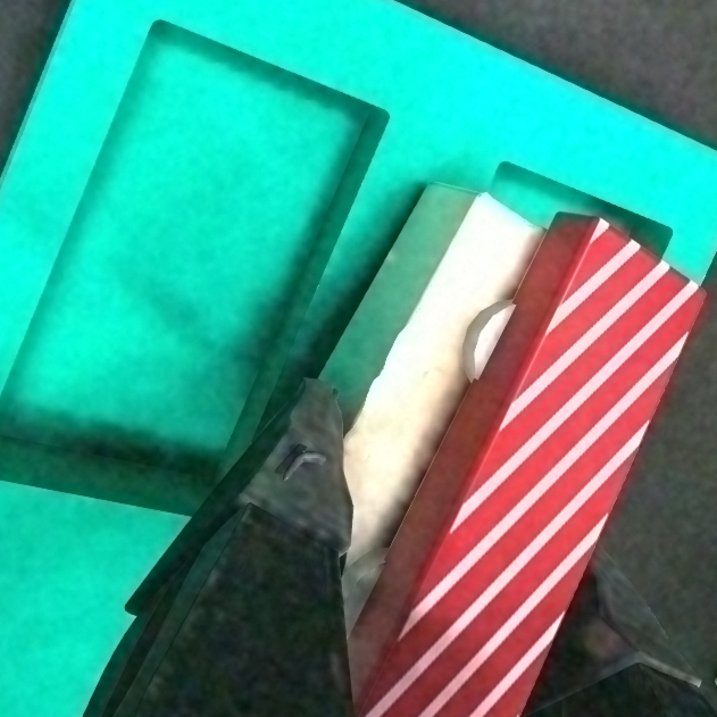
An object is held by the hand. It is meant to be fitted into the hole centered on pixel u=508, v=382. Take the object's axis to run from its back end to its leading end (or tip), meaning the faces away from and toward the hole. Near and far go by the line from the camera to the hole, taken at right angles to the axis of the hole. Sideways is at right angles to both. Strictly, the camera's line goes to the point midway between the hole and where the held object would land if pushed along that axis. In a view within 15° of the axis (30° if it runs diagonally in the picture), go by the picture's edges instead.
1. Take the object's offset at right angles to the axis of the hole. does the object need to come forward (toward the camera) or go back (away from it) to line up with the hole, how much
back, 12 mm

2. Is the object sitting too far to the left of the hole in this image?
Yes

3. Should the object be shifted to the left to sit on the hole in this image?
No

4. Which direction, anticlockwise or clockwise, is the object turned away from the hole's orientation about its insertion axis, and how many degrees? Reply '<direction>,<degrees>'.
clockwise,11

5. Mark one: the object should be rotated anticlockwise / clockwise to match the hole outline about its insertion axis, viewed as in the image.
anticlockwise

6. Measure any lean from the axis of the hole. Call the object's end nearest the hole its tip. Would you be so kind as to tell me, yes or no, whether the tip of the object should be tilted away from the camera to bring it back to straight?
No

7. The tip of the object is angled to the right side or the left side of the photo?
It is angled to the left side.

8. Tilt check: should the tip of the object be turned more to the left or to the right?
right

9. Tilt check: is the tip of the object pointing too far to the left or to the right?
left
